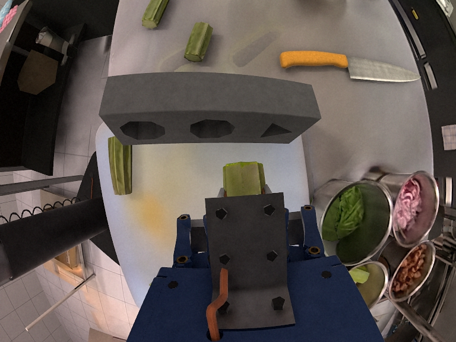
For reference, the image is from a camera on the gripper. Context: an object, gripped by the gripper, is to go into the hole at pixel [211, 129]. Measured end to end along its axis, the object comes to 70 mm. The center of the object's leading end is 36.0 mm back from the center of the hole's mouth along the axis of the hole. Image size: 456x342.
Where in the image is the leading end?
(241, 164)
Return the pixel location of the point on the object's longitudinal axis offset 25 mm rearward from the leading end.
(243, 191)
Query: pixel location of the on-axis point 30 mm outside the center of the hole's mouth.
(212, 159)
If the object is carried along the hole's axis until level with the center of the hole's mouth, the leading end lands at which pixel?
(238, 130)
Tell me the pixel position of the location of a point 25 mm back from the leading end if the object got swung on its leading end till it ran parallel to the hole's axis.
(244, 190)
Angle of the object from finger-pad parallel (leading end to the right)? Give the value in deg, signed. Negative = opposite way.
0
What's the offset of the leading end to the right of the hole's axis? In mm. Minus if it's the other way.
26.6
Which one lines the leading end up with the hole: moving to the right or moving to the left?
left
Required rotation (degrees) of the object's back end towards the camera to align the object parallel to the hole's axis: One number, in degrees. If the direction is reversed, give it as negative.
5
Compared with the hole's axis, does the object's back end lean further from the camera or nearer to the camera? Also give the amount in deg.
further, 5 deg
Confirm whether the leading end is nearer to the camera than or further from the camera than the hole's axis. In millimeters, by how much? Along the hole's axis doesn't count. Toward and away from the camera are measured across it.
Can't tell exactly from this view: probably between 3.0 mm further and 13.0 mm further. I'd look again from closer, or from another side.
